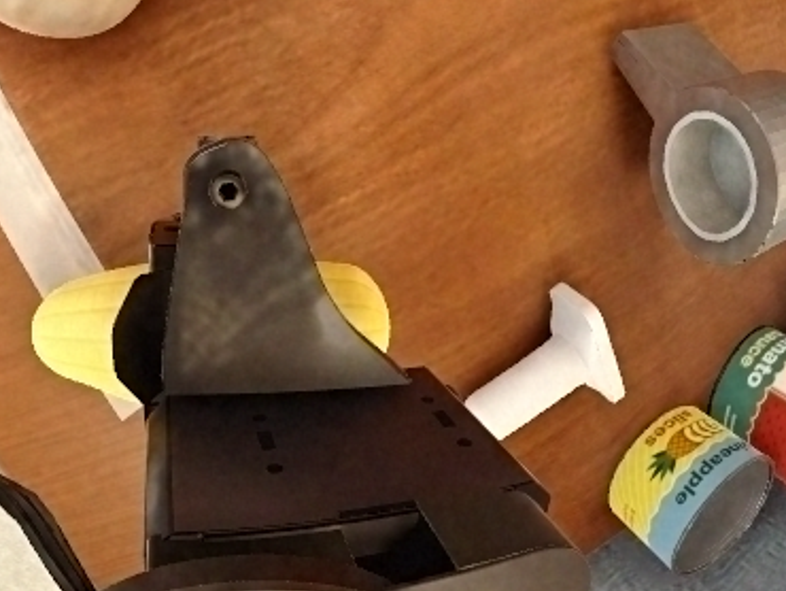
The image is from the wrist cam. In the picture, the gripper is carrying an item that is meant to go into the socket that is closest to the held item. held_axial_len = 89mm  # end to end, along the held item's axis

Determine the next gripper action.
Tilt the item's rear end 12° toward the bottom of the picture and 11° nearer to the camera, pivoting on its leading end. Shift the item 10.1 mm toward the top of the picture and 8.2 mm nearer to the camera. Then slide it straight in.
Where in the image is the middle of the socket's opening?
[708, 177]
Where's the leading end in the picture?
[389, 324]
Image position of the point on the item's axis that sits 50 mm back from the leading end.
[178, 332]
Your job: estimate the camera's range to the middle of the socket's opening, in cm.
19.9 cm
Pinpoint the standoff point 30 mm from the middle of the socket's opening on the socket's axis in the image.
[641, 200]
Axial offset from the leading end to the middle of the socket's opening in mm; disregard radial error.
106.3 mm
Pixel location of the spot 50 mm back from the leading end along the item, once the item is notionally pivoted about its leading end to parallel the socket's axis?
[177, 377]
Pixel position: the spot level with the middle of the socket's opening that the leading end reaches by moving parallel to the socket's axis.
[701, 216]
